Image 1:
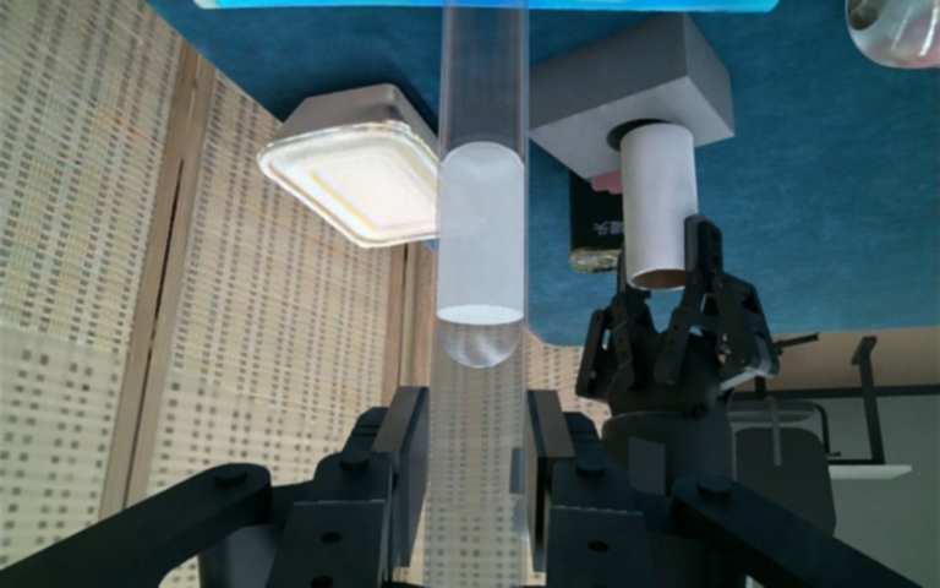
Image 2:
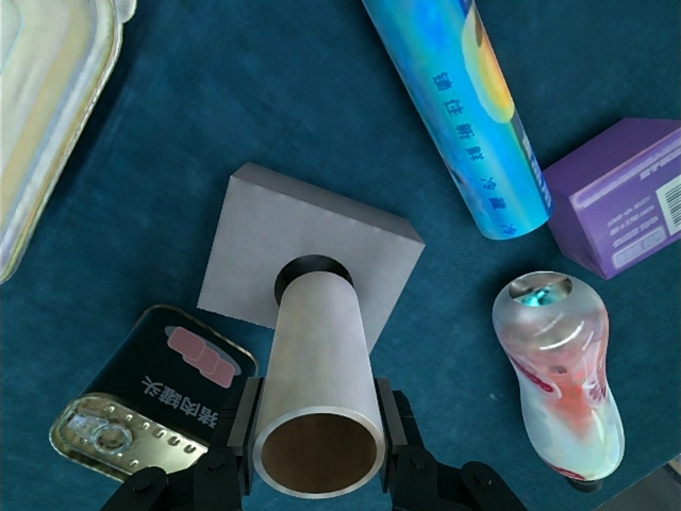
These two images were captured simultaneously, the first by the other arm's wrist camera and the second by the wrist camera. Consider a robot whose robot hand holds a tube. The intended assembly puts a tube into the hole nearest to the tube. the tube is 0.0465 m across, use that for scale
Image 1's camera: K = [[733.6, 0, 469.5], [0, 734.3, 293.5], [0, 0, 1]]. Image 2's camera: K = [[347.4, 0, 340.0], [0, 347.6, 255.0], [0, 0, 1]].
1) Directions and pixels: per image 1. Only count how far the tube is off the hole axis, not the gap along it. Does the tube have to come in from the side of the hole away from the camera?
Yes
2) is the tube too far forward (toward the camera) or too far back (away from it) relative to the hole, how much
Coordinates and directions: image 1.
too far back, 4.8 mm
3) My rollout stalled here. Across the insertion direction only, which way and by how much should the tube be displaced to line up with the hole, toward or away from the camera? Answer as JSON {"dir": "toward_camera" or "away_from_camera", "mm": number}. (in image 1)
{"dir": "toward_camera", "mm": 4.8}
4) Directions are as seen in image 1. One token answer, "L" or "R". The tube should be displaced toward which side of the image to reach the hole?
L
